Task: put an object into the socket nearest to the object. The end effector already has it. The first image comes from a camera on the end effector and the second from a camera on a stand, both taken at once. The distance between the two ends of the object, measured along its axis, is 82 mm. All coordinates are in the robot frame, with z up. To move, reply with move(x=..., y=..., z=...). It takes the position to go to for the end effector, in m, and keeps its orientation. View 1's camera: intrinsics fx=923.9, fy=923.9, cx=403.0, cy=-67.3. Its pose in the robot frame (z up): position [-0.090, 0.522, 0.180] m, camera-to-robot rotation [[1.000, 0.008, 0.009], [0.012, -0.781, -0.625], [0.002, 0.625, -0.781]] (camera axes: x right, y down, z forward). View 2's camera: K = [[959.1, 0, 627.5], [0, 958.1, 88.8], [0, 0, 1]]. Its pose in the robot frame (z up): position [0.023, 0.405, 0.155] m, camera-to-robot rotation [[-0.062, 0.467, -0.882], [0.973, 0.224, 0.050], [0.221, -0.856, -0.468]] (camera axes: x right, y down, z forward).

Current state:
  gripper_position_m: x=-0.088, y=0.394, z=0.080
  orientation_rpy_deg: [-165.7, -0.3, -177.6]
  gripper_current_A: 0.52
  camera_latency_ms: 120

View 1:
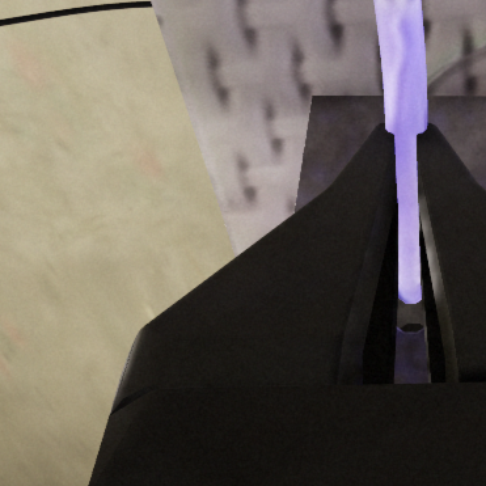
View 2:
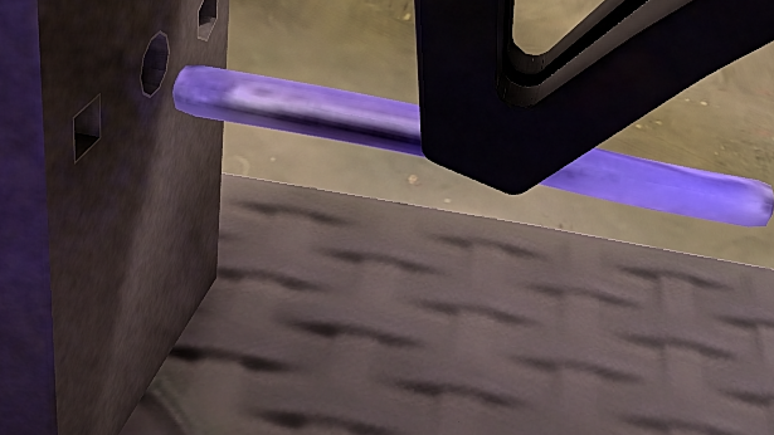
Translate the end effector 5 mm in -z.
move(x=-0.088, y=0.394, z=0.075)
